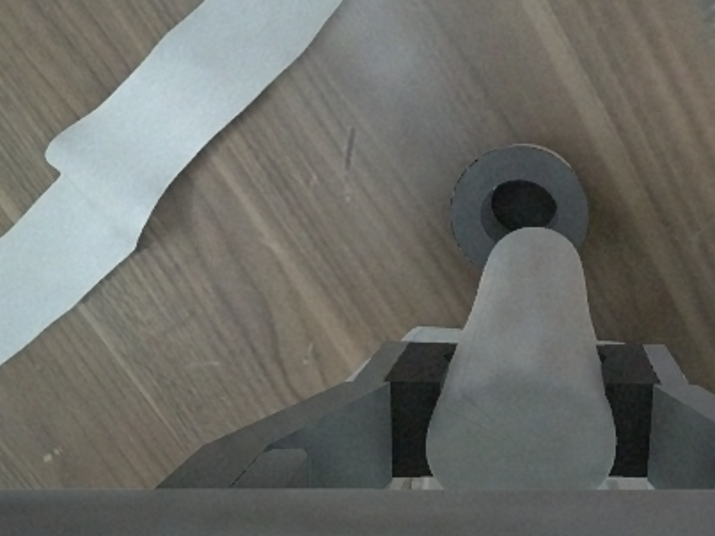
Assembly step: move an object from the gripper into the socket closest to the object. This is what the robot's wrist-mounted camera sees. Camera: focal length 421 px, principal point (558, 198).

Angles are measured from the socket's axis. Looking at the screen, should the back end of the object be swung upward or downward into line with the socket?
upward
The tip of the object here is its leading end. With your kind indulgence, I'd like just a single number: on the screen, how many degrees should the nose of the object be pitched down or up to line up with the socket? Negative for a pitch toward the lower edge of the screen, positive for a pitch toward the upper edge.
-5°
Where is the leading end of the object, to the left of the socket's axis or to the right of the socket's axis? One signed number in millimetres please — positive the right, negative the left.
7.5
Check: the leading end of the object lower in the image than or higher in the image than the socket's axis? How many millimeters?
lower, 11.3 mm
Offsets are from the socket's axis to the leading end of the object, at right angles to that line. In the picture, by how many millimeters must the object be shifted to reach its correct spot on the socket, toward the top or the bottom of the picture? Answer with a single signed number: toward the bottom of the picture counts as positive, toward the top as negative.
-11.3 mm
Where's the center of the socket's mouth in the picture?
(519, 215)
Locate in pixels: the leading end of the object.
(534, 265)
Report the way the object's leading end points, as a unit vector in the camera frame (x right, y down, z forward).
[-0.03, -0.23, 0.97]
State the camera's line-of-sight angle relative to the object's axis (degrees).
22 degrees
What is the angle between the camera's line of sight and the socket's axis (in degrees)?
11 degrees
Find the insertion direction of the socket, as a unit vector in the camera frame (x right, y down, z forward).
[-0.02, -0.14, 0.99]
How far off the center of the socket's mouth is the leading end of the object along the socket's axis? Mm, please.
Can't tell exactly when looking along the axis: roughly 24 to 43 mm. A look from the side would help.
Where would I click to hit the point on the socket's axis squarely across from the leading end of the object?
(512, 233)
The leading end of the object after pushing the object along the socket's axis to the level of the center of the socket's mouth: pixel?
(537, 241)
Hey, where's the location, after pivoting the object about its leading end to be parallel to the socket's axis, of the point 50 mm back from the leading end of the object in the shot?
(526, 332)
